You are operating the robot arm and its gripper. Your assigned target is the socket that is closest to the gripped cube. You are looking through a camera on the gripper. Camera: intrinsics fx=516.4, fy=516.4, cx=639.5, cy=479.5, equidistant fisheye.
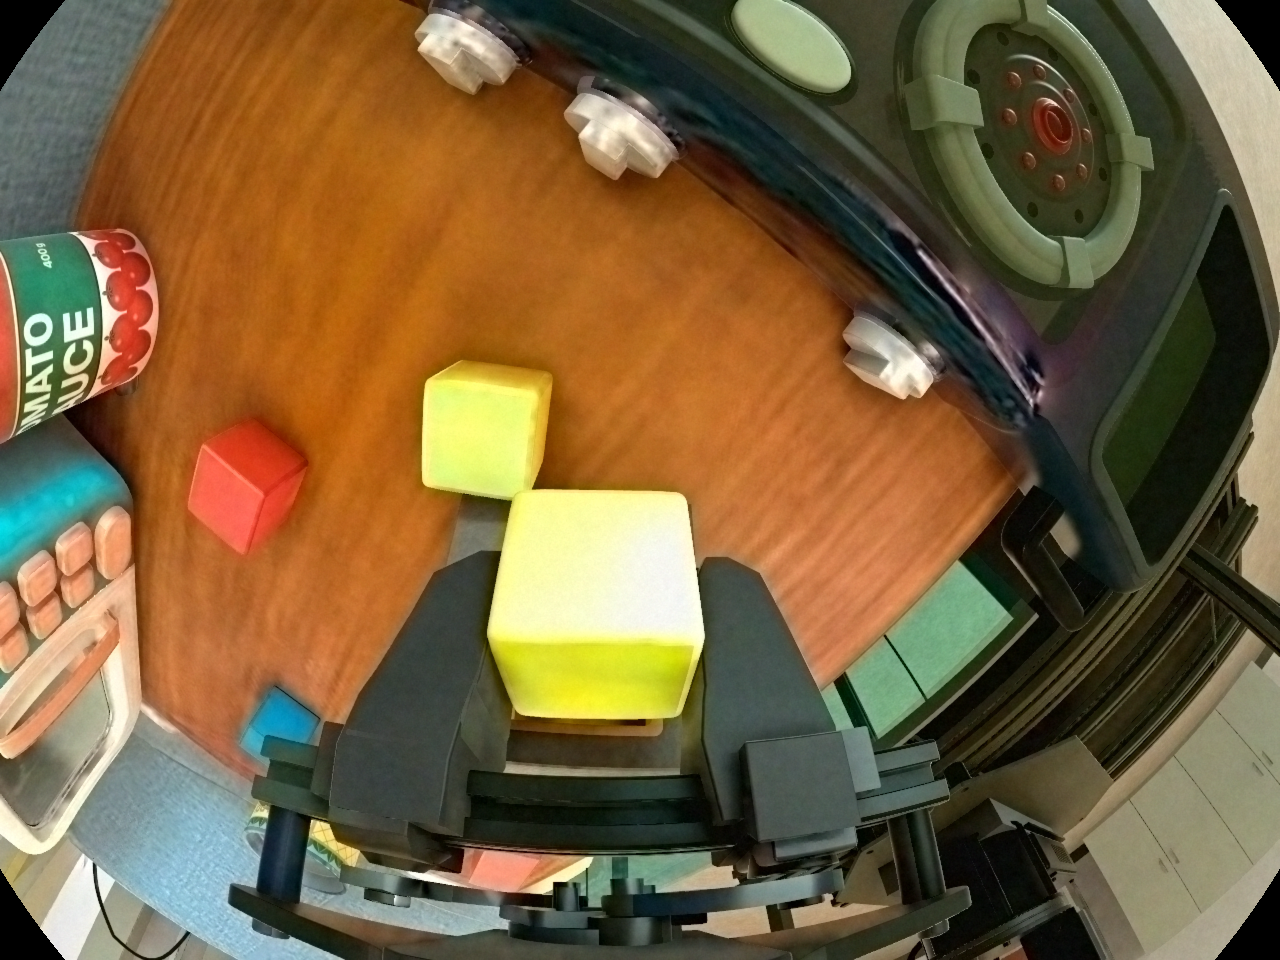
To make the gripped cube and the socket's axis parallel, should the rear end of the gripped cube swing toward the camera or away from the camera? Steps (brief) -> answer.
If it were straight, the gripped cube would be seen about 21° from end-on
It's seen about 29° from end-on
Its rear end leans 29 - 21 = 8° away from the camera, so its leading end points toward the camera
Answer: toward
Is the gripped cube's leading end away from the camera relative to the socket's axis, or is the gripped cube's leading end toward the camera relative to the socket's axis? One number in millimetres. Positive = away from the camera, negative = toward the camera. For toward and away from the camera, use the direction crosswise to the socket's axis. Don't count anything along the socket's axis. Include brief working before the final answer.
Leading end at (599, 651), socket at (578, 655)
Gap along the axis ≈ 18.1 mm
Pushed straight in, it lands at (599, 680)
Its miss has a component of 25.8 px toward the camera
Scale that way ≈ 4.12 px/mm
Offset = 25.8 / 4.12 = 6.3 mm
Answer: -6.3
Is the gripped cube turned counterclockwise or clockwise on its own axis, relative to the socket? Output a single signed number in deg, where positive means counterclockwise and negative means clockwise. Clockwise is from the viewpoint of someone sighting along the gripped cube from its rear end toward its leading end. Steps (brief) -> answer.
Across its leading end, its midline runs from (523, 649) to (675, 650)
Matched to the socket, that would run from (523, 647) to (676, 652)
So it's rolled about 1° counterclockwise
Answer: 1
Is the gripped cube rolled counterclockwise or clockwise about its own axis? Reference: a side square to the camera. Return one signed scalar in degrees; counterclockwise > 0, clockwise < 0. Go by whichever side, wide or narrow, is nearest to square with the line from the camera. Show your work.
Across its leading end, its midline runs from (523, 649) to (675, 650)
Square to the camera, that would run from (523, 652) to (675, 647)
So it's rolled about 3° clockwise
Answer: -3
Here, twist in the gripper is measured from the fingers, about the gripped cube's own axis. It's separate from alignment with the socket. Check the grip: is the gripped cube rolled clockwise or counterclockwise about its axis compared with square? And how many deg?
clockwise, 1 deg
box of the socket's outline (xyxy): [499, 589, 652, 726]
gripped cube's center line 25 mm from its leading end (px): (596, 571)
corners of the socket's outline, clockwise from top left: (515, 589), (650, 595), (652, 726), (499, 718)
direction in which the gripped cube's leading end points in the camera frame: [-0.04, 0.75, 0.67]
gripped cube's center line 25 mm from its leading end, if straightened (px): (598, 590)
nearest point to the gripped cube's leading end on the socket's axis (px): (575, 622)
